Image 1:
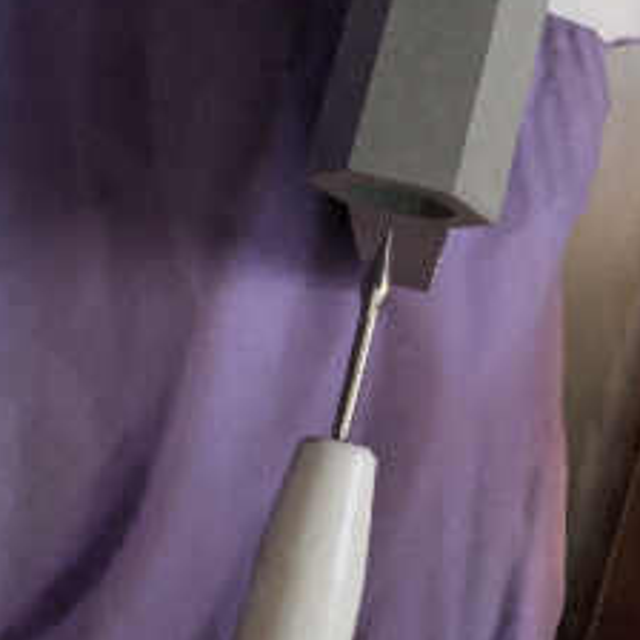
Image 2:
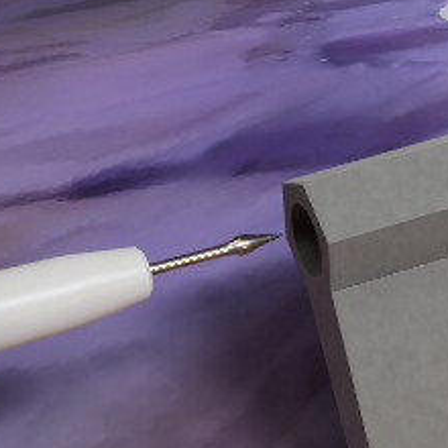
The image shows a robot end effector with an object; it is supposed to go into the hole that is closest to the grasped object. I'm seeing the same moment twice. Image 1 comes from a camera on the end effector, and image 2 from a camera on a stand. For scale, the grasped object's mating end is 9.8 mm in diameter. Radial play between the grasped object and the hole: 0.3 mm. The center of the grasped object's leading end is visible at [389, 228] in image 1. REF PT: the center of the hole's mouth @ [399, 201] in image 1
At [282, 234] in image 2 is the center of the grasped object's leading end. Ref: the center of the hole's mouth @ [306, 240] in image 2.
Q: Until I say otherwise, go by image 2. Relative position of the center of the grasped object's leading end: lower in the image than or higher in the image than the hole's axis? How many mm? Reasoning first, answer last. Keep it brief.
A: Leading end at [282, 234], hole at [306, 240]
Gap along the axis ≈ 3.0 mm
Pushed straight in, it lands at [302, 228]
Its miss has a component of 12.8 px up in the image
Scale that way ≈ 7.44 px/mm
Offset = 12.8 / 7.44 = 1.7 mm
Answer: Higher, 1.7 mm

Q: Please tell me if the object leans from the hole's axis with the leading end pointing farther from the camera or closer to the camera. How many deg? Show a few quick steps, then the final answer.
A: If it were straight, the object would be seen about 74° from end-on
It's seen about 73° from end-on
Its rear end leans 74 - 73 = 1° closer to the camera, so its leading end points farther from the camera
Answer: Farther, 1°
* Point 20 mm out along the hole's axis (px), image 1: [345, 414]
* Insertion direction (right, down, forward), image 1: [0.24, -0.95, 0.20]
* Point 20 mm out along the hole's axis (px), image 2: [166, 281]
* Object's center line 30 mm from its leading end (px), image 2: [69, 292]
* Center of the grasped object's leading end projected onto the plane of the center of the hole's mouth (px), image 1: [397, 197]

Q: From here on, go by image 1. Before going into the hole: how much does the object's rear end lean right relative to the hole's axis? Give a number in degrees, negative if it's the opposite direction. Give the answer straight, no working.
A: 1
